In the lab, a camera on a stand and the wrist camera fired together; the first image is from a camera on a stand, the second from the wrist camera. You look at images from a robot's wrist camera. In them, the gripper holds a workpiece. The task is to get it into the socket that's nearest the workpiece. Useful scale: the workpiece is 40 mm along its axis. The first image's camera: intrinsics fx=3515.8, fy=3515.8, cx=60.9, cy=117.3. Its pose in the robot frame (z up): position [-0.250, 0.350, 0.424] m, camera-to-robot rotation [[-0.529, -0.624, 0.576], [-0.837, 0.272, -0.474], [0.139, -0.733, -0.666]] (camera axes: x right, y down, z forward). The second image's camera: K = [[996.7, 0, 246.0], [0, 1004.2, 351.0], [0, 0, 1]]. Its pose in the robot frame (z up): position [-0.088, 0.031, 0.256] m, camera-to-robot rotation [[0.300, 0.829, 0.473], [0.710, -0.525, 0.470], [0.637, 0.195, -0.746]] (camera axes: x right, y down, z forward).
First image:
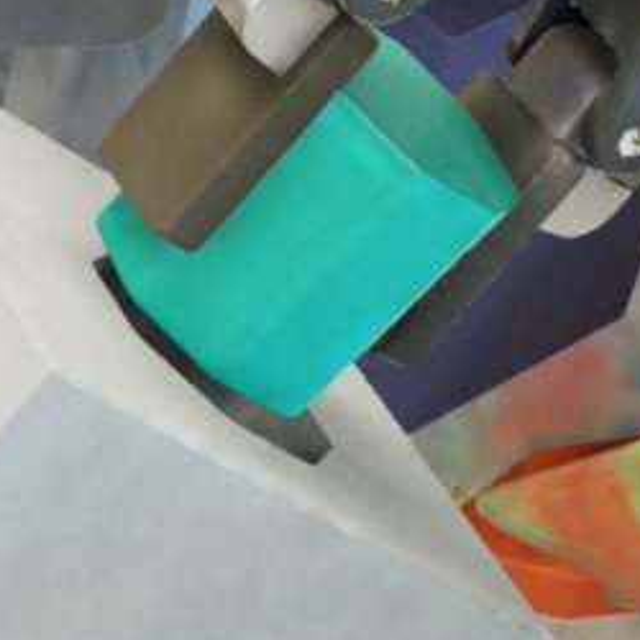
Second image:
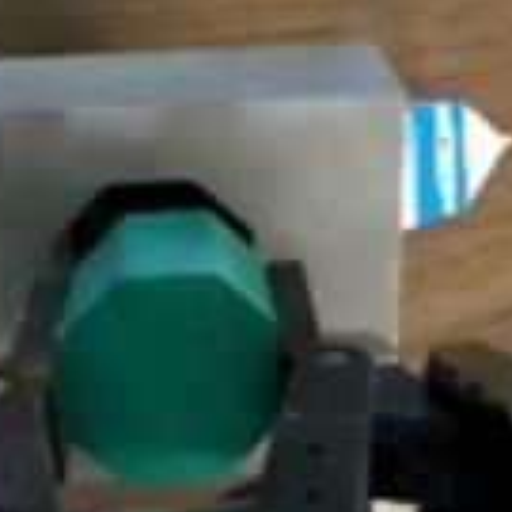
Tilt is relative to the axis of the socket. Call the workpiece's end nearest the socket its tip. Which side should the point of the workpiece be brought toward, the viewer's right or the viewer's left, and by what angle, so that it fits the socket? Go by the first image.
The viewer's right, 3°

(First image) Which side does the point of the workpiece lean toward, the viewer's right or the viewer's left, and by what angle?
The viewer's left, 3°

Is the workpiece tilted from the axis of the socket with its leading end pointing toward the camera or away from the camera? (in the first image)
Away

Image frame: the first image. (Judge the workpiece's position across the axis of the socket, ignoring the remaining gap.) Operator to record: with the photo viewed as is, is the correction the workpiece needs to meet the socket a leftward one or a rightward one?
Rightward

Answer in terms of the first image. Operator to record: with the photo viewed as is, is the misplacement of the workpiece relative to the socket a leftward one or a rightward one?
Leftward
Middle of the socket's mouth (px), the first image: [213, 355]
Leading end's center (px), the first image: [205, 308]
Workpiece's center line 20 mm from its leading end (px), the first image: [307, 206]
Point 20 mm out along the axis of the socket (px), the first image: [312, 246]
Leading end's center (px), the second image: [171, 302]
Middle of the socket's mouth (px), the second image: [156, 276]
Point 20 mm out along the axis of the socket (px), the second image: [151, 322]
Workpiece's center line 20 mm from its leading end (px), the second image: [171, 340]
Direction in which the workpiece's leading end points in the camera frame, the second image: [-0.06, -0.39, 0.92]
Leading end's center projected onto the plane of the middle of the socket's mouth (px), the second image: [172, 294]
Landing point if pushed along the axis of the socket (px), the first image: [187, 329]
